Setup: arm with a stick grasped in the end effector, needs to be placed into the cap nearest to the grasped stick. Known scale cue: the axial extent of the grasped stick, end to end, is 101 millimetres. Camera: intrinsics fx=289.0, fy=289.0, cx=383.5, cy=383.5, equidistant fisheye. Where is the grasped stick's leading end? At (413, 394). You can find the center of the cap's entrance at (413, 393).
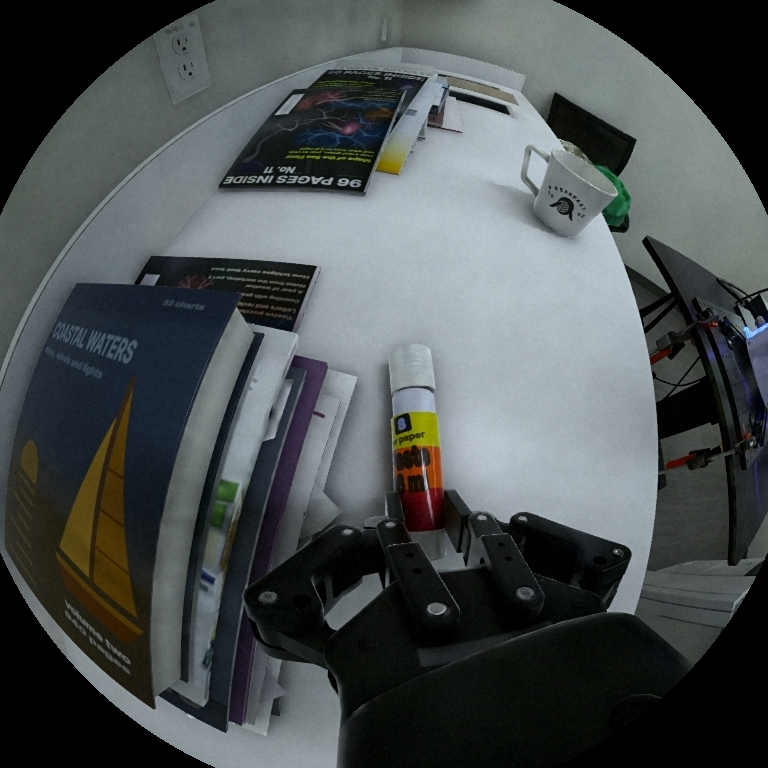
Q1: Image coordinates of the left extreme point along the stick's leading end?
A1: (394, 395)

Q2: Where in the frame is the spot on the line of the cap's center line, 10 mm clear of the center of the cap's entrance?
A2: (415, 407)

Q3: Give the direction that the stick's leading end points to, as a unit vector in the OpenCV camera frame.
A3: [-0.03, -0.92, 0.39]

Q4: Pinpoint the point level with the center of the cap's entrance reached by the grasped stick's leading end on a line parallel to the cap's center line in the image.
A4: (412, 392)

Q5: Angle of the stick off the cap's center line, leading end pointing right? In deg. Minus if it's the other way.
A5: +1

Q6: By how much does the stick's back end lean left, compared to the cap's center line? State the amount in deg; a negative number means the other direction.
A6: +1

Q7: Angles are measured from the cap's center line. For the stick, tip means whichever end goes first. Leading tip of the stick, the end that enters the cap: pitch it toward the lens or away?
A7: Toward the lens

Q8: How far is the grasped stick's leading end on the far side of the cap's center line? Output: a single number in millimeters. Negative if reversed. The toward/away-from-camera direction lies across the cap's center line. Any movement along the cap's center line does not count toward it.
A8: -2
